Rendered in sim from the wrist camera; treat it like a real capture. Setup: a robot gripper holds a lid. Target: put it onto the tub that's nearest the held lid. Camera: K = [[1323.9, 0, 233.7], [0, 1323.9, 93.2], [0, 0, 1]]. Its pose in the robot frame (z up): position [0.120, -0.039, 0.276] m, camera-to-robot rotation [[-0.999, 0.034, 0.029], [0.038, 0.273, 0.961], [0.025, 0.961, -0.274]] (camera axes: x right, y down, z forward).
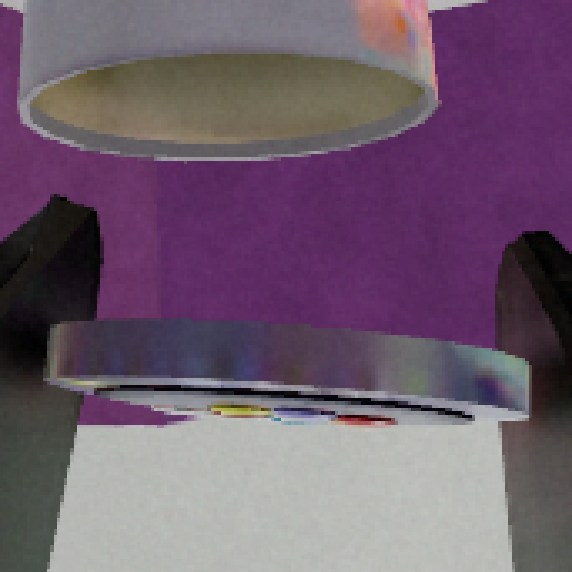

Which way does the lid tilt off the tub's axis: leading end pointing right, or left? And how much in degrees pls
Right, 6 deg
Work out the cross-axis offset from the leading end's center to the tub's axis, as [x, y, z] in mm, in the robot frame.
[5.1, -0.1, 0.0]
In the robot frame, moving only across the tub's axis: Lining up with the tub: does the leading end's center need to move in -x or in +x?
+x
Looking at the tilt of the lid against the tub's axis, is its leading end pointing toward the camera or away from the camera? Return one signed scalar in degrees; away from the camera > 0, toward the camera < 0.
0
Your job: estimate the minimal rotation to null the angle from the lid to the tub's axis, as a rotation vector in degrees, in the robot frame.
[-1, -6, 0]
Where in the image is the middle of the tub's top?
(228, 113)
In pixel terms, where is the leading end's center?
(285, 351)
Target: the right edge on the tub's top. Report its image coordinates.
(363, 109)
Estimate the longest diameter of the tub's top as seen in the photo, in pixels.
266 px
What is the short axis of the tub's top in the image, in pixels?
70 px
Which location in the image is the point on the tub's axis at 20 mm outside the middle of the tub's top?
(233, 304)
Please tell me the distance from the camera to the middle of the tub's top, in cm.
13.9 cm
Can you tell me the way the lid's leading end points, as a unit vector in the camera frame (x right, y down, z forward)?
[0.07, -0.96, 0.28]
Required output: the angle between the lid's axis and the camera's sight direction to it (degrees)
85 deg
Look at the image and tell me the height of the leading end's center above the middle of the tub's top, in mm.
24.8 mm
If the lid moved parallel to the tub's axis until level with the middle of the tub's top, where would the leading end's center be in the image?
(277, 112)
